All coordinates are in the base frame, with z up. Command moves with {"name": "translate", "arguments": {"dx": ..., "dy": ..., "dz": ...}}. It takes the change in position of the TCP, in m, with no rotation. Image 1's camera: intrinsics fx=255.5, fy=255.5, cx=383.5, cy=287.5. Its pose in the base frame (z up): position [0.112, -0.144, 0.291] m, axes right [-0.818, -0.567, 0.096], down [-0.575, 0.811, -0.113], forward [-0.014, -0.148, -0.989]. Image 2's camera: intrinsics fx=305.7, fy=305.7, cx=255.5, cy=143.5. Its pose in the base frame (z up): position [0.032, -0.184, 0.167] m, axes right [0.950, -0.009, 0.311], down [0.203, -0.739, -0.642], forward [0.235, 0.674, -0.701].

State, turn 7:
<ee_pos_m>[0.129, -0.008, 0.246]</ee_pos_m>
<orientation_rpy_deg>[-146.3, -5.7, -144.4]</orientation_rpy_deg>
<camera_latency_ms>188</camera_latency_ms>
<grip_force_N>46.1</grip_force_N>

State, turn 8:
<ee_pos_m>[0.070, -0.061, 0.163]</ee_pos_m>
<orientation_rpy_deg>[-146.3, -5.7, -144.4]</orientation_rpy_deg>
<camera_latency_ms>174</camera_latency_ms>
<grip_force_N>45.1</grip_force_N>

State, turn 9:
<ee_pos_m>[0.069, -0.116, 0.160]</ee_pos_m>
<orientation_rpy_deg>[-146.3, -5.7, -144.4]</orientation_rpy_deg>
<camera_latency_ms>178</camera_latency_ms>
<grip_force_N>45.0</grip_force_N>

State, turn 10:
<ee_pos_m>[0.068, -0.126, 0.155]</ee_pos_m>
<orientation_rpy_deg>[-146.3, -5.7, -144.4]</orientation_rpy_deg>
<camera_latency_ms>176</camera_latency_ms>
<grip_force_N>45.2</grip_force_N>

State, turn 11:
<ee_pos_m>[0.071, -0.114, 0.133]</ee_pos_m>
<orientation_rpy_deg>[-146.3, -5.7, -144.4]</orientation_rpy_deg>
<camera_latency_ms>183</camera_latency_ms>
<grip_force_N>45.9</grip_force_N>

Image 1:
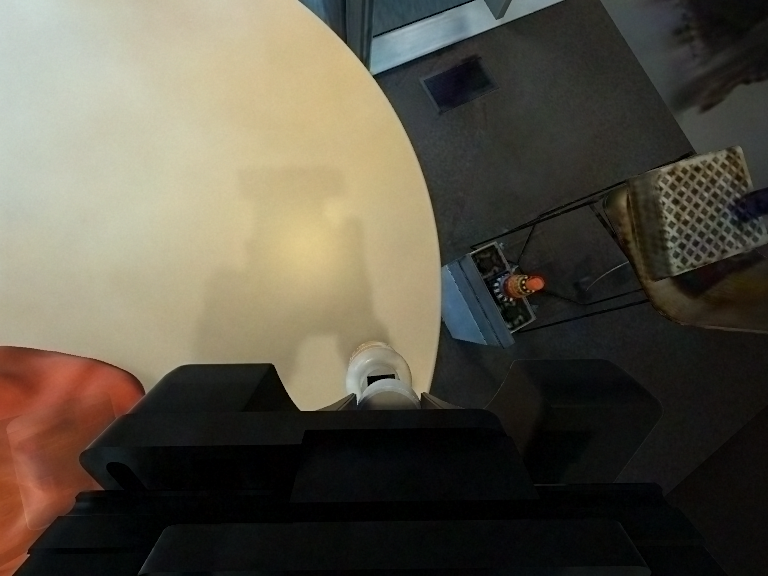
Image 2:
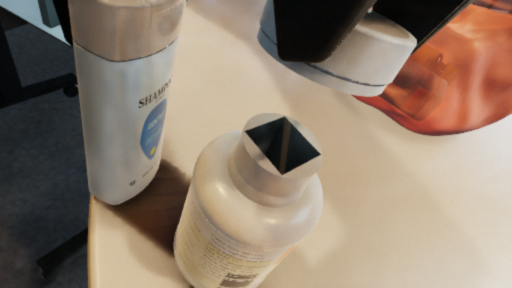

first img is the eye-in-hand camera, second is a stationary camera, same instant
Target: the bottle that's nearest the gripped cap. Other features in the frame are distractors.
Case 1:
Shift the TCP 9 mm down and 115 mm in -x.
{"name": "translate", "arguments": {"dx": -0.115, "dy": 0.000, "dz": -0.009}}

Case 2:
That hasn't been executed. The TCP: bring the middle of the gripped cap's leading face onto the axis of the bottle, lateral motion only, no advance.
{"name": "translate", "arguments": {"dx": 0.003, "dy": -0.001, "dz": 0.000}}
